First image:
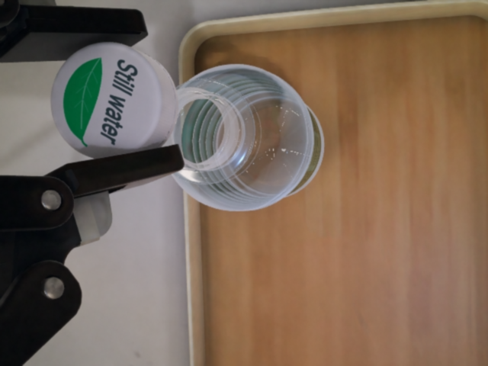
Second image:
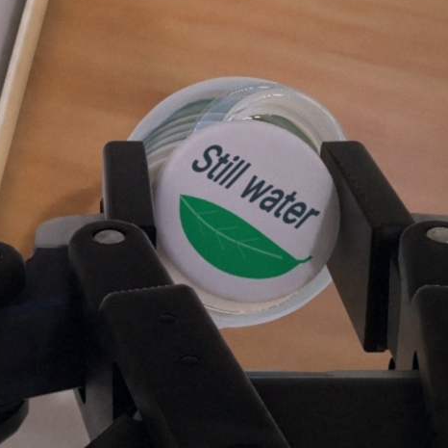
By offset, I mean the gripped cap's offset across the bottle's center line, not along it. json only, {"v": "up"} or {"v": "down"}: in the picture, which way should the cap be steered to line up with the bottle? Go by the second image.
{"v": "up"}
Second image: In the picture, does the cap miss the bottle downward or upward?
It misses downward in the picture.
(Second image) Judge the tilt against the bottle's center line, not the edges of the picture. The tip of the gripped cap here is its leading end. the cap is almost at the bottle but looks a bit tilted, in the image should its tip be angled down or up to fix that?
its tip should be angled up.
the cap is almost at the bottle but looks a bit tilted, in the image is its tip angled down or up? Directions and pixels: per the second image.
its tip is angled down.
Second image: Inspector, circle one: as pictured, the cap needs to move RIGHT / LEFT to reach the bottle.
Right
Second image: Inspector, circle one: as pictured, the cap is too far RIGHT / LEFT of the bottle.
Left
